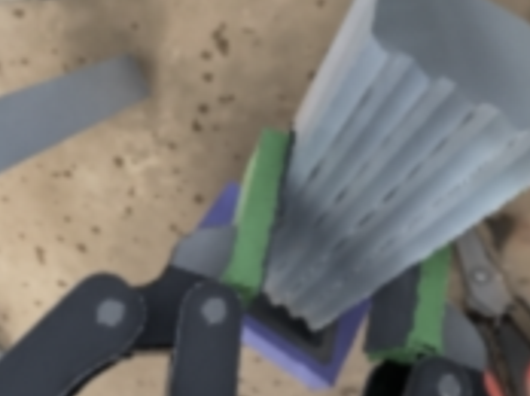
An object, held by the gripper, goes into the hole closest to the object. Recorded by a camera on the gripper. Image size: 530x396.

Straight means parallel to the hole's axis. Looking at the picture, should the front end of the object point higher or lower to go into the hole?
higher
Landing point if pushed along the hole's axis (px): (276, 270)
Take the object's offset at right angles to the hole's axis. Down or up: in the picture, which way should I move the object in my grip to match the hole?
down
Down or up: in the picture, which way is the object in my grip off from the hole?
up
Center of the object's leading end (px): (281, 265)
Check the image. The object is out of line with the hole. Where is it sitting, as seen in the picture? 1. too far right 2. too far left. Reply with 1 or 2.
2
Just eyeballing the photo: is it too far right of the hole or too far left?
It's too far left.
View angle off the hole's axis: 20°
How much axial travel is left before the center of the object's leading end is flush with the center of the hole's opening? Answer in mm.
Can't tell exactly at this size: probably 0 to 16 mm. A closer look would help.
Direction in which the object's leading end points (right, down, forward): [-0.25, 0.51, 0.82]
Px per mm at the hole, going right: 2.7
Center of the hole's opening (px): (286, 280)
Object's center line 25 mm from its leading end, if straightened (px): (302, 244)
